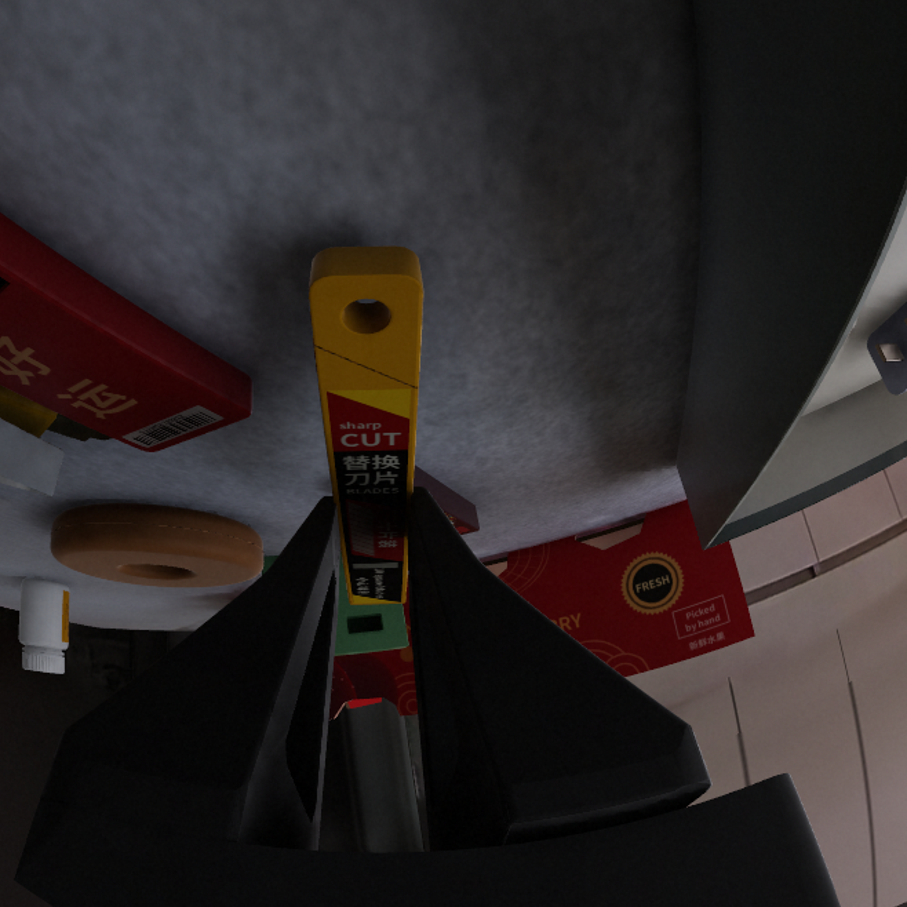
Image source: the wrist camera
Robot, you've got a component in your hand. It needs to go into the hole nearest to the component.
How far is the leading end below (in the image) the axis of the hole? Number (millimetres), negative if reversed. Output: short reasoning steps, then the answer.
Leading end at (377, 593), hole at (364, 623)
Gap along the axis ≈ 110.0 mm
Pushed straight in, it lands at (365, 624)
Its miss has a component of 1.4 px down in the image
Scale that way ≈ 2.09 px/mm
Offset = 1.4 / 2.09 = 0.7 mm
=> 0.7

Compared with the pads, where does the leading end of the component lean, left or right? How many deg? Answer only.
1 degree right

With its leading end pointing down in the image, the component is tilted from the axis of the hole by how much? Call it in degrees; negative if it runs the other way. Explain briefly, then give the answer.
Leading end at (377, 593)
50 mm back along its center line: (373, 495)
If it were straight, that would be at (390, 557)
The difference has a component of 63.4 px up in the image
At about 4.89 px/mm, that's 63.4 / 4.89 = 13.0 mm
Its tail end leans asin(13.0 / 50) = 15° that way, so its leading end points down in the image
=> 15

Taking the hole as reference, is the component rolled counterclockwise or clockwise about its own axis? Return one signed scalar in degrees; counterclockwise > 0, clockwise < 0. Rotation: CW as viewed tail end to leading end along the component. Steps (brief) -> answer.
Across its leading end, its midline runs from (349, 593) to (405, 592)
Matched to the hole, that would run from (349, 596) to (404, 589)
So it's rolled about 6° clockwise
=> -6

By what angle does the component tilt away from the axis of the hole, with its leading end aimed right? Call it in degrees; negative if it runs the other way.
4

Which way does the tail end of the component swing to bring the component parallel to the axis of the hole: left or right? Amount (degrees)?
4 degrees right

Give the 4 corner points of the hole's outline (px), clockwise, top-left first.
(346, 616), (381, 613), (383, 629), (348, 633)

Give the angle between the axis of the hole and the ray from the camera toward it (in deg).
5
